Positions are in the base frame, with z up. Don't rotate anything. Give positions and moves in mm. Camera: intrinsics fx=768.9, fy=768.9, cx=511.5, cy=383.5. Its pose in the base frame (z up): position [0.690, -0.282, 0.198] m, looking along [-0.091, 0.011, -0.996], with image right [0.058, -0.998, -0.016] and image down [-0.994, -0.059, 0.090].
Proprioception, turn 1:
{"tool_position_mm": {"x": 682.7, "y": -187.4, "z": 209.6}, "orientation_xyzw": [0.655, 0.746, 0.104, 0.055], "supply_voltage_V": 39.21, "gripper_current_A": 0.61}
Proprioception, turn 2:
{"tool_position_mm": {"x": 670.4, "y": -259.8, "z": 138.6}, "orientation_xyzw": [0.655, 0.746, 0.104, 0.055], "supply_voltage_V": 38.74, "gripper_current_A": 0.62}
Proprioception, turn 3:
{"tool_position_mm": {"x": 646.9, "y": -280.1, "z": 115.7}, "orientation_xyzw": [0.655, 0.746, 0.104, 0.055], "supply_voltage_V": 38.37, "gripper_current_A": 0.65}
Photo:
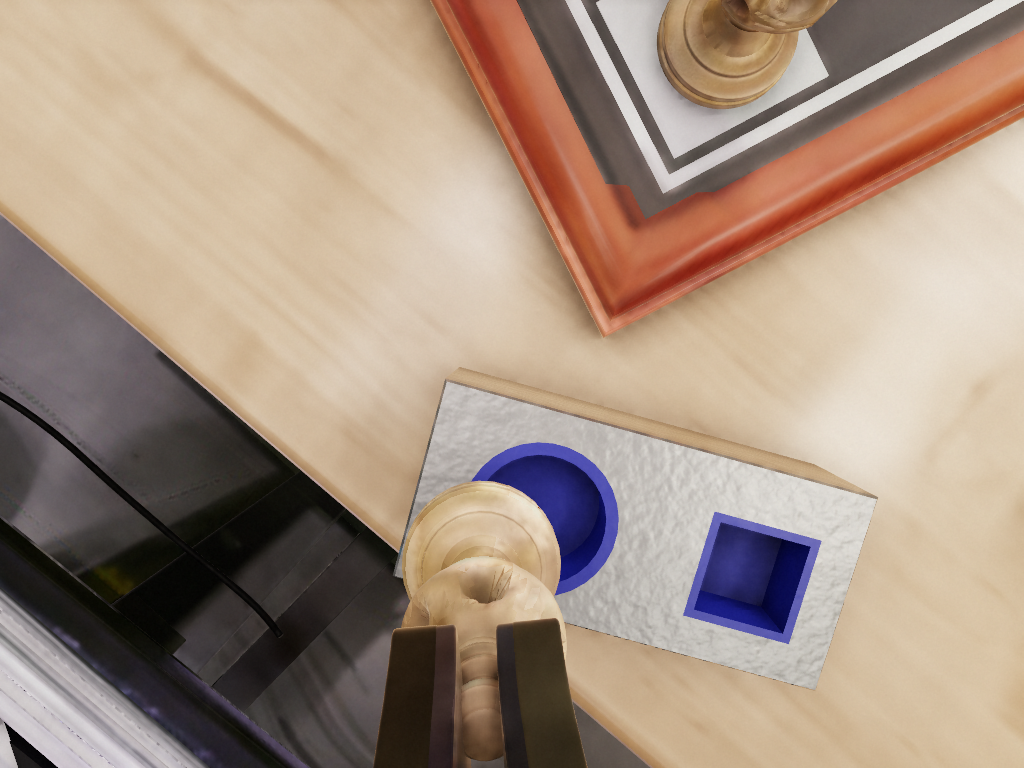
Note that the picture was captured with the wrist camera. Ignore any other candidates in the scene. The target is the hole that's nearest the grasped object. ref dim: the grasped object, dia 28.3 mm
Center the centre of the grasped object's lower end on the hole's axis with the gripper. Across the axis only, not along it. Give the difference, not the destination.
{"x": 0.0, "y": -11.3, "z": 0.0}

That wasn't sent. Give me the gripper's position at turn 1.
{"x": 682.7, "y": -187.4, "z": 209.6}

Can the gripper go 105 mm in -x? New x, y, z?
{"x": 541.9, "y": -280.1, "z": 115.7}
